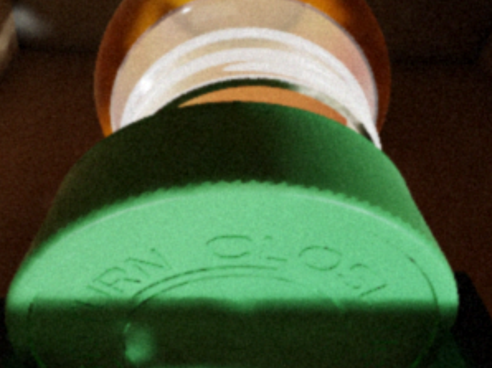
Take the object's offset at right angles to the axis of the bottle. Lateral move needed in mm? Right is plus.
4 mm
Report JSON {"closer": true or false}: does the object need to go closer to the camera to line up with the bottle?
{"closer": false}
